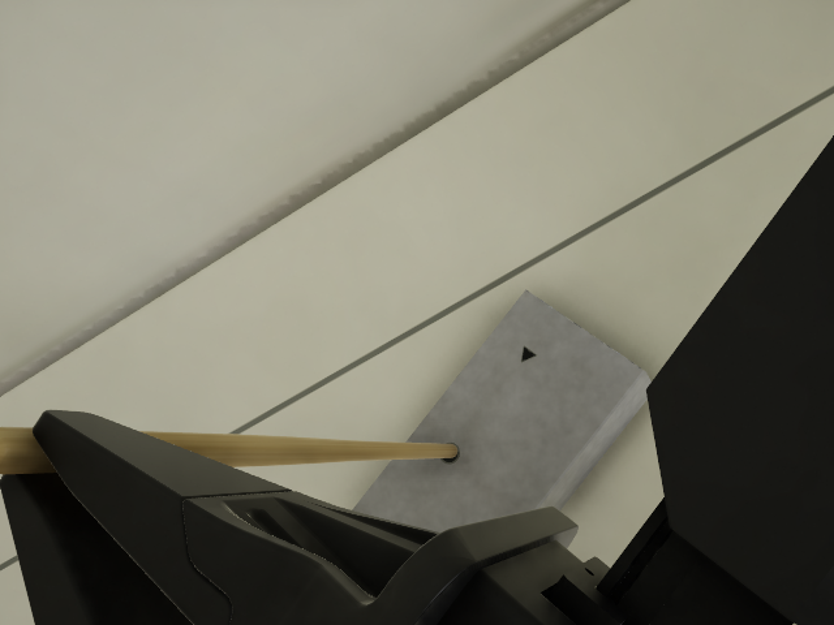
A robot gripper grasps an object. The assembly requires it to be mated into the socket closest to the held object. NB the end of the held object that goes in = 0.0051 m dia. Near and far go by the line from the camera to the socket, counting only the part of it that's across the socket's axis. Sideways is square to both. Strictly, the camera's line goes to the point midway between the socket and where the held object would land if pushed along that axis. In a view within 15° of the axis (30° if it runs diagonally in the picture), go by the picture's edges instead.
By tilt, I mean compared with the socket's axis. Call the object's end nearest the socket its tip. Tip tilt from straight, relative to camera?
5° away from the camera.
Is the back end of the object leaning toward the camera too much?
Yes
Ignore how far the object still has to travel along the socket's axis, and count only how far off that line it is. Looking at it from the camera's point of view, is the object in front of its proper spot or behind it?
front
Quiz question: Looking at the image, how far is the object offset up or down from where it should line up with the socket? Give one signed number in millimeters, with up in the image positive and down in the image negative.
+1 mm
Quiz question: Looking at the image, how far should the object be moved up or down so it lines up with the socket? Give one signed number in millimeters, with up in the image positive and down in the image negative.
-1 mm
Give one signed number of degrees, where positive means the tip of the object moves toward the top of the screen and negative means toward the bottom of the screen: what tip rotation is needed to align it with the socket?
-9
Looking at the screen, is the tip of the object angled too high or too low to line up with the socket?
Too high
